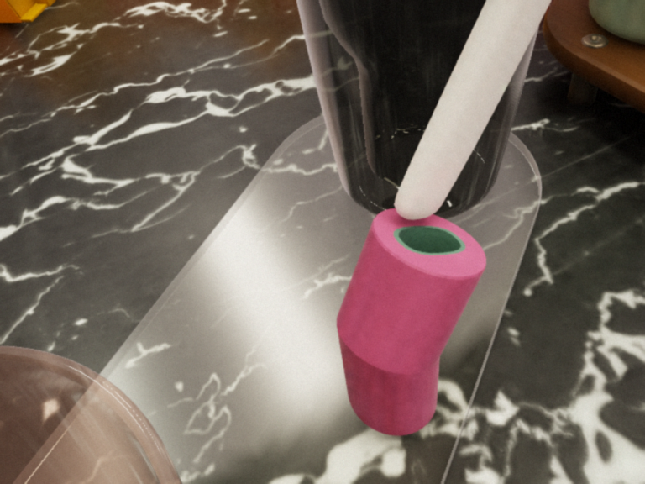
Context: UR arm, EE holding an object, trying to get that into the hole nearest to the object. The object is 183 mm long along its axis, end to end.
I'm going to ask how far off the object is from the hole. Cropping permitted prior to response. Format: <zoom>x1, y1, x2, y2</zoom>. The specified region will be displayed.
<zoom>345, 0, 645, 300</zoom>
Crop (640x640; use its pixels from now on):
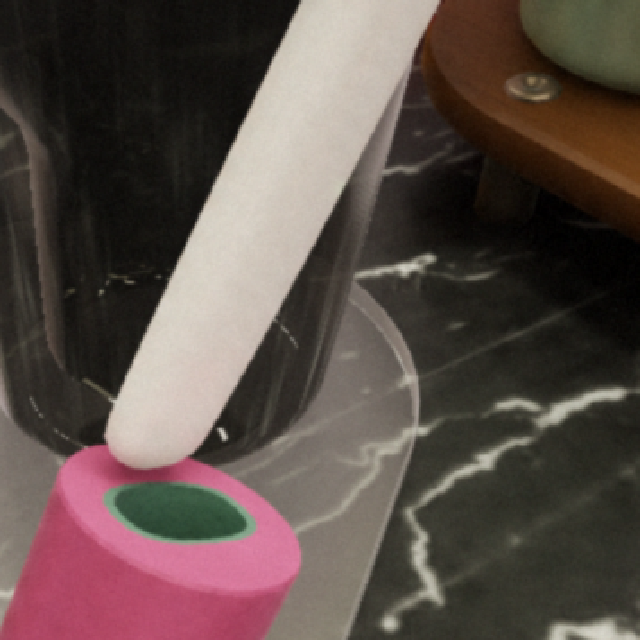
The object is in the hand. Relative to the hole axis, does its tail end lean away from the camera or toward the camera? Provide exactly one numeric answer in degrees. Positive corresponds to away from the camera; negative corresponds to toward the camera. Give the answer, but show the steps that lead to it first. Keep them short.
If it were straight, the object would be seen about 64° from end-on
It's seen about 62° from end-on
Its tail end leans 64 - 62 = 2° toward the camera, so its leading end points away from the camera
Answer: -2
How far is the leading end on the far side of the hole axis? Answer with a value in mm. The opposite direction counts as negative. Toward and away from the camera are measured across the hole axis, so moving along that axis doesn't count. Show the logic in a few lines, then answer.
Leading end at (138, 465), hole at (181, 511)
Gap along the axis ≈ 1.5 mm
Pushed straight in, it lands at (134, 475)
Its miss has a component of 15.6 px away from the camera
Scale that way ≈ 3.97 px/mm
Offset = 15.6 / 3.97 = 3.9 mm
Answer: 3.9
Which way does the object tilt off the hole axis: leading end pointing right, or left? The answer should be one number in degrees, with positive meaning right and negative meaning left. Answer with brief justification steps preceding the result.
Leading end at (138, 465)
50 mm back along its center line: (350, 40)
If it were straight, that would be at (319, 25)
The difference has a component of 34.9 px right
At about 10.72 px/mm, that's 34.9 / 10.72 = 3.3 mm
Its tail end leans asin(3.3 / 50) = 4° that way, so its leading end points left
Answer: -4
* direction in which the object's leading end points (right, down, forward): [-0.31, 0.77, 0.55]
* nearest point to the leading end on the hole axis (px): (185, 501)
